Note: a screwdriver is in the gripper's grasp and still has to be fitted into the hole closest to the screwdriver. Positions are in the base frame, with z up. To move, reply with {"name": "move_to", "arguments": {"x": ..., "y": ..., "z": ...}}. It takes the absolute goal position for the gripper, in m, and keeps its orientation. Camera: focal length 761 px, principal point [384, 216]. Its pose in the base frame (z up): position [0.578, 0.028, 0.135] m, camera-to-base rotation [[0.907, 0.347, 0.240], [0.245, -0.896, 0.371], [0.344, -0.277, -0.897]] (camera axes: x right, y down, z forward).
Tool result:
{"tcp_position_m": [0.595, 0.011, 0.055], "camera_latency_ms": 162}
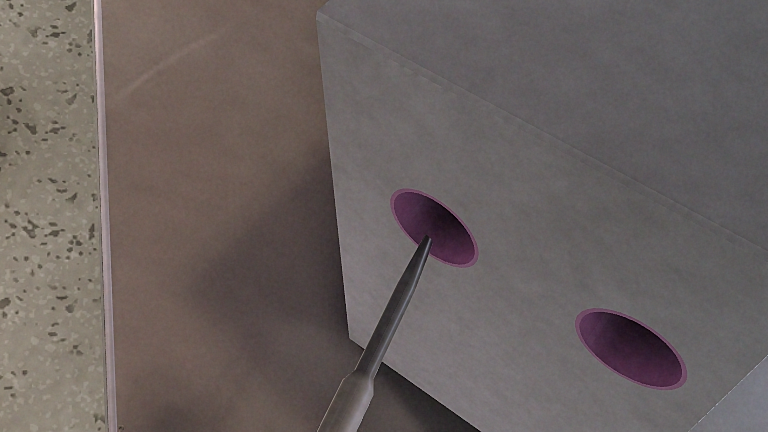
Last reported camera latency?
162 ms

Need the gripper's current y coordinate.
0.011

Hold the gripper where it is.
{"name": "move_to", "arguments": {"x": 0.595, "y": 0.011, "z": 0.055}}

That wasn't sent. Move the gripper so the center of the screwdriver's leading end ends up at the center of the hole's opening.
{"name": "move_to", "arguments": {"x": 0.596, "y": 0.013, "z": 0.053}}
